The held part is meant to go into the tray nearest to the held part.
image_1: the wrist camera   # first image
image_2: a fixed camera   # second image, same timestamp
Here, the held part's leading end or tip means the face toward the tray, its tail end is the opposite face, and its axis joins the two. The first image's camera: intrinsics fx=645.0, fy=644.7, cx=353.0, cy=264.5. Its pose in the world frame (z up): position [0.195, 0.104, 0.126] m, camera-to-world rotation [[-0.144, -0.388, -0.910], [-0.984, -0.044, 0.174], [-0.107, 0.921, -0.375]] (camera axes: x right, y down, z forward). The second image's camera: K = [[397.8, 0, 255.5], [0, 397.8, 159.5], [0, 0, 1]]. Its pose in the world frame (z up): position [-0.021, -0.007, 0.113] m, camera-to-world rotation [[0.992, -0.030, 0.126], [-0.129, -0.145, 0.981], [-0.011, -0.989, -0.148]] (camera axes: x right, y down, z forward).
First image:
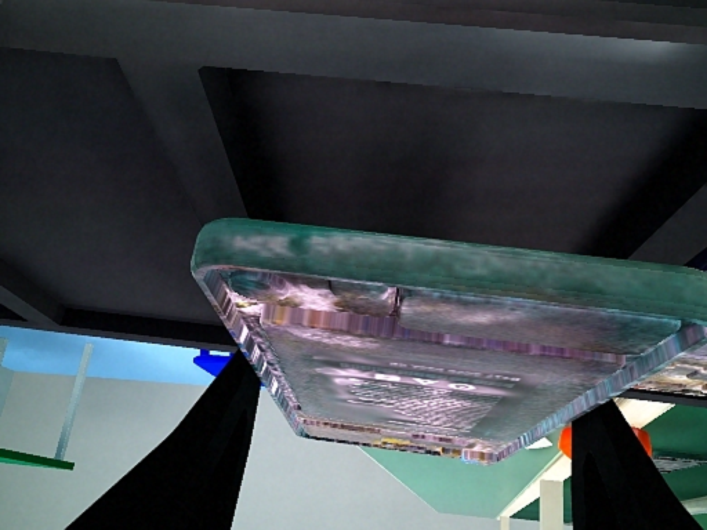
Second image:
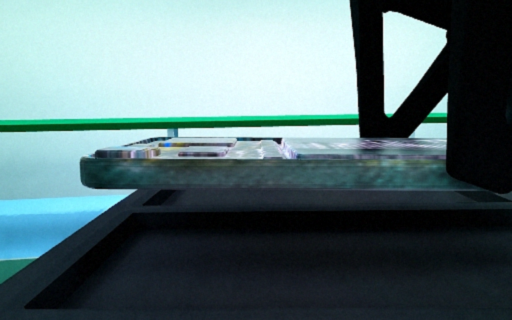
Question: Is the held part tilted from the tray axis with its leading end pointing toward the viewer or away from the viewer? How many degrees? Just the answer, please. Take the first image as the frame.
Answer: Away, 1 degree

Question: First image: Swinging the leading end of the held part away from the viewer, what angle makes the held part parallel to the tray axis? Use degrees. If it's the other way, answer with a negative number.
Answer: -1

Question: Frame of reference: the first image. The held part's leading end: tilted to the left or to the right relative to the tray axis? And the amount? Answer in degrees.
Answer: Right, 1 degree

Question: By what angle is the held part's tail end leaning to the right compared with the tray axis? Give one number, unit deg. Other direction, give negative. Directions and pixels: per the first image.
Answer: -1

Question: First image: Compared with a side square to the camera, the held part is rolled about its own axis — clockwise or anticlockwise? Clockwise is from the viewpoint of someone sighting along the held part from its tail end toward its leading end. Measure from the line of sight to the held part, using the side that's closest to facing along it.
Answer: Clockwise

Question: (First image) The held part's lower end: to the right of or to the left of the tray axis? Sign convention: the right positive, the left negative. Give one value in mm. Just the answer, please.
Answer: 0

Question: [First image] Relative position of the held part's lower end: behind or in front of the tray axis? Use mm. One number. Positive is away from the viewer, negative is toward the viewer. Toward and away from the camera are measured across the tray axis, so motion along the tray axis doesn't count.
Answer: -6

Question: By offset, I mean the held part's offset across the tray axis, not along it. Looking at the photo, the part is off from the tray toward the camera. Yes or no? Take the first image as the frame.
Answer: Yes

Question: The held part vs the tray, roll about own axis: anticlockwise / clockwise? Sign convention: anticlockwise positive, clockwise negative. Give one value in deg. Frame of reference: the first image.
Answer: +1
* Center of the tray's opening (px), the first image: (420, 288)
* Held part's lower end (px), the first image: (414, 379)
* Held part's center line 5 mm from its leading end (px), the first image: (413, 398)
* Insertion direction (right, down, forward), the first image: [0.11, -0.92, 0.38]
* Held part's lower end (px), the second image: (373, 168)
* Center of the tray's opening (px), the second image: (354, 246)
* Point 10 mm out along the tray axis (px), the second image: (355, 217)
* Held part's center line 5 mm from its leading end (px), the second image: (374, 153)
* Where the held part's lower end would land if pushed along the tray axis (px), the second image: (371, 245)
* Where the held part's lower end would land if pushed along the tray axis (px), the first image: (421, 281)
